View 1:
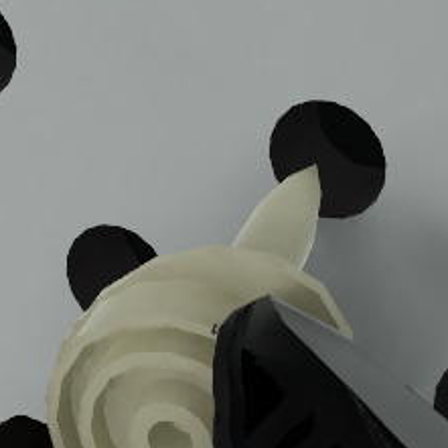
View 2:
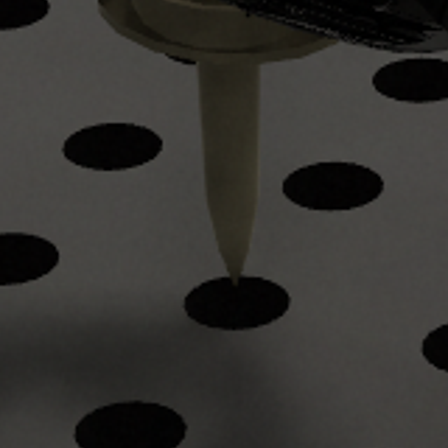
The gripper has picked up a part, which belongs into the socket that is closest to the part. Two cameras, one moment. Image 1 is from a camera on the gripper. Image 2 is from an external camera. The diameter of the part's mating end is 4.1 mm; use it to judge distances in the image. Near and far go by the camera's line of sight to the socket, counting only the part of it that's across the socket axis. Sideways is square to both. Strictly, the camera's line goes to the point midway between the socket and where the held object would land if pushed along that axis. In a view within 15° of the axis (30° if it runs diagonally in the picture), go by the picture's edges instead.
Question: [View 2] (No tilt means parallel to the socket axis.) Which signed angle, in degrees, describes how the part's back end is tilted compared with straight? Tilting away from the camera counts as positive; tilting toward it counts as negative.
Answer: -8°
